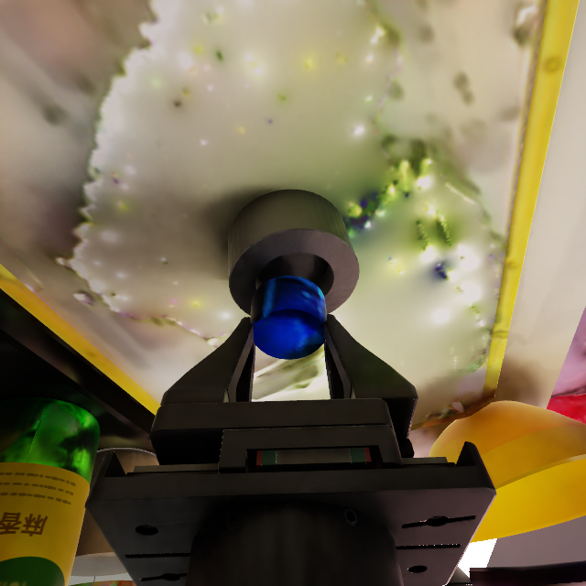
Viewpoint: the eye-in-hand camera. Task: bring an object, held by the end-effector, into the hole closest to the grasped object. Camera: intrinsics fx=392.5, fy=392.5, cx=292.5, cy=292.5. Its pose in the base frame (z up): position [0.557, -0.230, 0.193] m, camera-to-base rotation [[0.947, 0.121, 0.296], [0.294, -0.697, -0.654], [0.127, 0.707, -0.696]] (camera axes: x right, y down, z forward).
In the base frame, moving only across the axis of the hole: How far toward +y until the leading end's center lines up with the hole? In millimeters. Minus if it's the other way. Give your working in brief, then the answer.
Move to the right ≈ 5.2 mm, along [0.91, 0.41, 0.00]
Move further from the camera ≈ -8.9 mm, along [0.41, -0.91, 0.00]
y: 5.2 × 0.41 + -8.9 × -0.91 = 10.2 mm
Answer: 10.2
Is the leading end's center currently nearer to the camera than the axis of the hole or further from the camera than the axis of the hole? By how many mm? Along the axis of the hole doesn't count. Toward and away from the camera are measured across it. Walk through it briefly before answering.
Leading end at x=288, y=304, hole at x=295, y=282
Gap along the axis ≈ 5.7 mm
Pushed straight in, it lands at x=287, y=296
Its miss has a component of 12.4 px further from the camera
Scale that way ≈ 1.39 px/mm
Offset = 12.4 / 1.39 = 8.9 mm
Answer: Further, 8.9 mm
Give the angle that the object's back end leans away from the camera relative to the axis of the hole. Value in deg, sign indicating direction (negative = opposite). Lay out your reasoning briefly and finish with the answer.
If it were straight, the object would be seen about 48° from end-on
It's seen about 41° from end-on
Its back end leans 48 - 41 = 7° nearer to the camera, so its leading end points further from the camera
Answer: -7
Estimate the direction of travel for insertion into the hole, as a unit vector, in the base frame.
[0.00, 0.00, -1.00]
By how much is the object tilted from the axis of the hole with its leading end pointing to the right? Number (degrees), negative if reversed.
5
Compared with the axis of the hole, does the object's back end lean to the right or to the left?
Left
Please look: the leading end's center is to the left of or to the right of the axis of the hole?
Left
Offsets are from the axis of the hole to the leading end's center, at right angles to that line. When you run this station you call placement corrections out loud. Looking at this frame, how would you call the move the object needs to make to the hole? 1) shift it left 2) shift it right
2
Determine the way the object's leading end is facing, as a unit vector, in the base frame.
[0.13, -0.07, -0.99]
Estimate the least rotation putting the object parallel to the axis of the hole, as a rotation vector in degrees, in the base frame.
[4, 8, 0]
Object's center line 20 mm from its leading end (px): x=289, y=333
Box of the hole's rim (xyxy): [255, 252, 333, 309]
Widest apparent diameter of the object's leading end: 73 px
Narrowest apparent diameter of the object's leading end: 55 px
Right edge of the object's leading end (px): x=325, y=300
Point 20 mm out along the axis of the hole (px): x=300, y=312
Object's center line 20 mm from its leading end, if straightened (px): x=293, y=336
